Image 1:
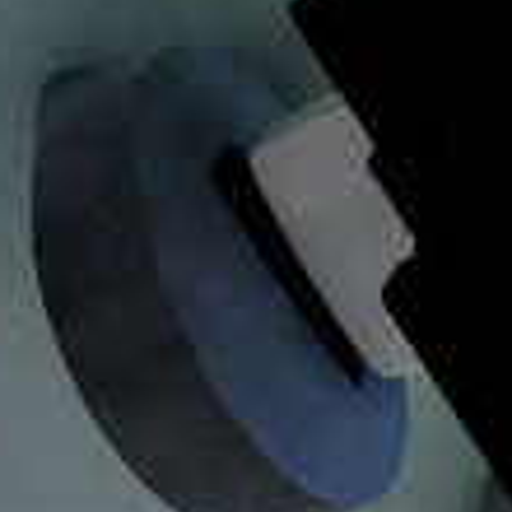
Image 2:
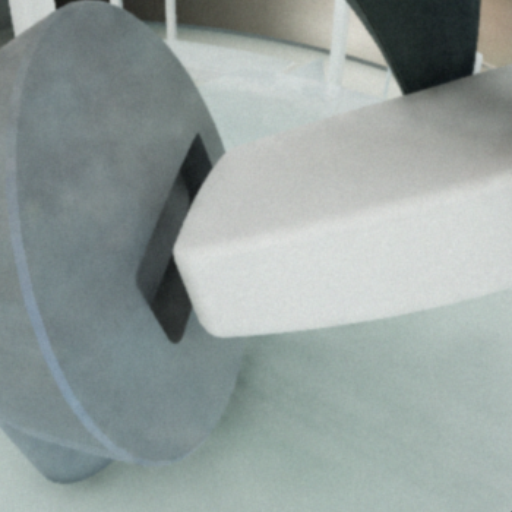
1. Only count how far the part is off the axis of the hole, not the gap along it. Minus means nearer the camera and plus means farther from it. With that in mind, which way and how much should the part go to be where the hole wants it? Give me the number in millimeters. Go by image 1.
-1.8 mm
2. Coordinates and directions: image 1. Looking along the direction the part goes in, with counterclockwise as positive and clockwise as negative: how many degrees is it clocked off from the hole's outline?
-9°
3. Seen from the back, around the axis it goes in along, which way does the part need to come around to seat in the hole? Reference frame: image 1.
Counterclockwise
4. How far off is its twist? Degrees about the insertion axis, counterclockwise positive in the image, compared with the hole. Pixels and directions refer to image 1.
-9
